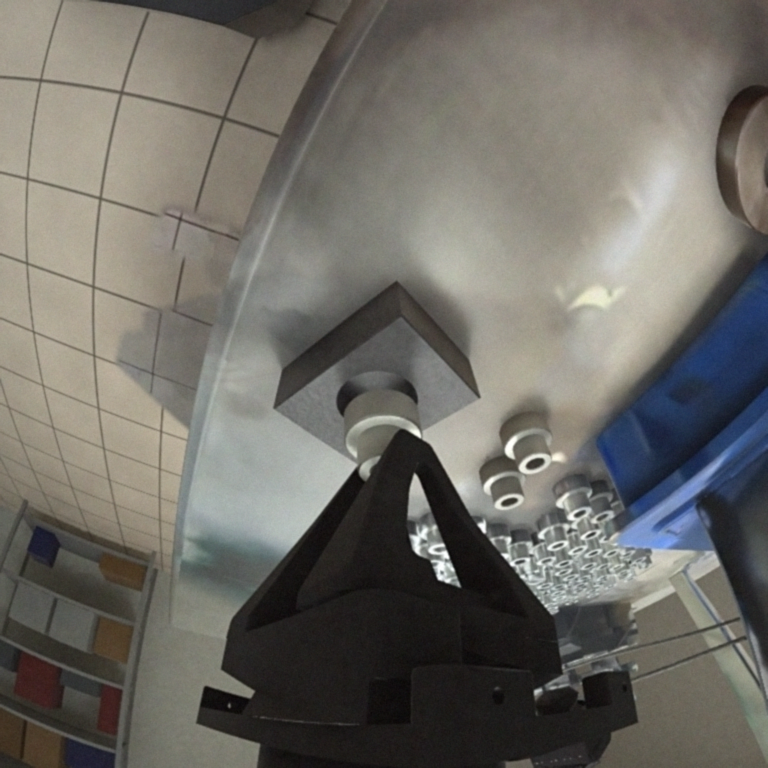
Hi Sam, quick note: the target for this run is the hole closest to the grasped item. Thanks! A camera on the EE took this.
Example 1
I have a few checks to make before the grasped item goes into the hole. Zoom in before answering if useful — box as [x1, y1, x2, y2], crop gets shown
[300, 340, 460, 500]
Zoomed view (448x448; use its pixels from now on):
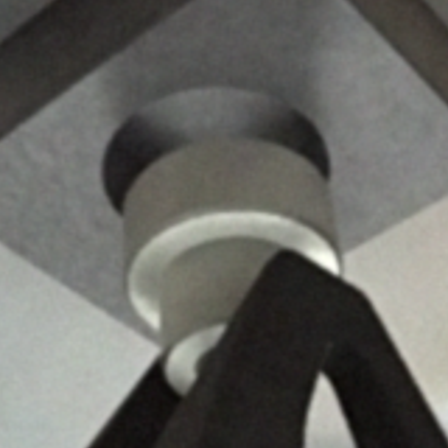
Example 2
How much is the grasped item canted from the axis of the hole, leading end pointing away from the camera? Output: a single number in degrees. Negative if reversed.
0
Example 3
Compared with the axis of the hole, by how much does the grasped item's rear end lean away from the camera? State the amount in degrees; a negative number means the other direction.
0
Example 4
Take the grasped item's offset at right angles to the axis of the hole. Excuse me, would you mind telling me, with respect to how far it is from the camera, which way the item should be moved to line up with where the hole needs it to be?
Farther from the camera
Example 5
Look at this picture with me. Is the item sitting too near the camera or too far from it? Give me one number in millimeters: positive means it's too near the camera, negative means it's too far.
+2 mm
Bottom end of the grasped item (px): x=228, y=215
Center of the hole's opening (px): x=216, y=175
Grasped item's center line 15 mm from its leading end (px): x=234, y=298
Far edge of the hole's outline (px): x=219, y=251
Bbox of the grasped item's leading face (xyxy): [123, 138, 331, 282]
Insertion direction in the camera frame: [-0.04, -0.67, 0.74]
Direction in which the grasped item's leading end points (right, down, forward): [-0.07, -0.67, 0.74]
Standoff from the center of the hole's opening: 0.010 m
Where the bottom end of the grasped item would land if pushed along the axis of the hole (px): x=225, y=163
